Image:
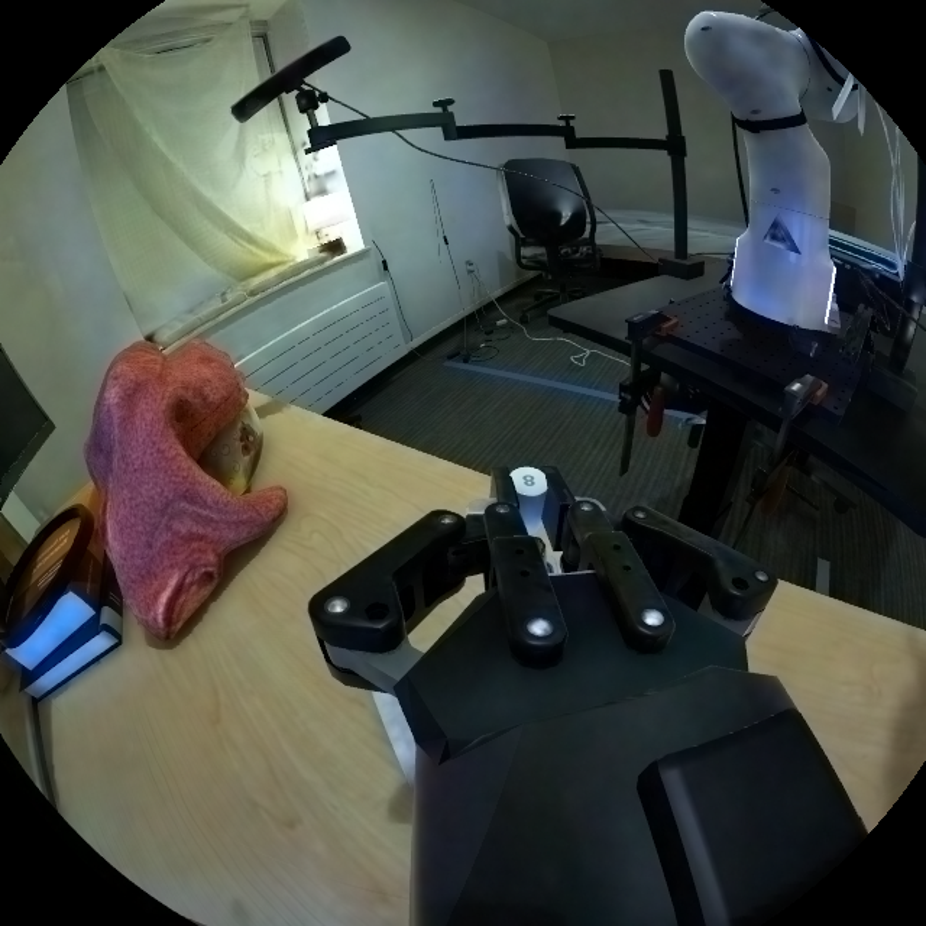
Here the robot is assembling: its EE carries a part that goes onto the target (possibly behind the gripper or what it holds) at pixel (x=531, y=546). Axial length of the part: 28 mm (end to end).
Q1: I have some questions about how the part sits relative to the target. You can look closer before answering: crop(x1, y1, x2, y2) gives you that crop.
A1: crop(450, 440, 600, 590)
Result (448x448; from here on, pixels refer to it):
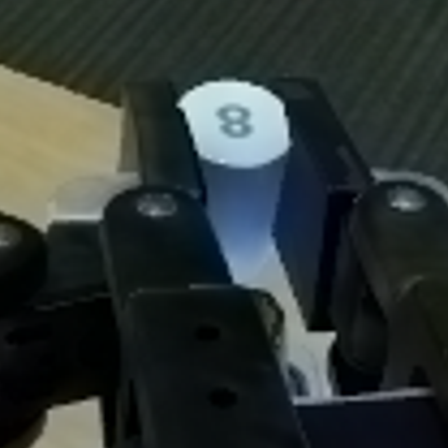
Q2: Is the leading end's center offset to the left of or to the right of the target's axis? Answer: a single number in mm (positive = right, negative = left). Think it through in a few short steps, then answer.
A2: Leading end at (210, 243), target at (243, 318)
Gap along the axis ≈ 15.0 mm
Pushed straight on, it lands at (217, 300)
Its miss has a component of 24.2 px left
Scale that way ≈ 6.08 px/mm
Offset = 24.2 / 6.08 = 4.0 mm
Final answer: -4.0
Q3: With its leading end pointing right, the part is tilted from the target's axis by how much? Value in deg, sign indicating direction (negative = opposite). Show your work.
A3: Leading end at (210, 243)
20 mm back along its center line: (228, 157)
If it were straight, that would be at (200, 155)
The difference has a component of 28.0 px right
At about 6.98 px/mm, that's 28.0 / 6.98 = 4.0 mm
Its top leans asin(4.0 / 20) = 12° that way, so its leading end points left
Final answer: -12
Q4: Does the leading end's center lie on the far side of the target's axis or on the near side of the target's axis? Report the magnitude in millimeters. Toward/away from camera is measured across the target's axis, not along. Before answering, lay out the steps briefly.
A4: Leading end at (210, 243), target at (243, 318)
Gap along the axis ≈ 15.0 mm
Pushed straight on, it lands at (217, 300)
Its miss has a component of 20.8 px to the far side
Scale that way ≈ 4.88 px/mm
Offset = 20.8 / 4.88 = 4.3 mm
Final answer: 4.3 mm to the far side
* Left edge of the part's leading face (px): (154, 242)
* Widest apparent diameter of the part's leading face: 114 px
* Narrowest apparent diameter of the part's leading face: 88 px
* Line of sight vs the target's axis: 36°
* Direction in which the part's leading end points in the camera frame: [-0.01, 0.73, 0.69]
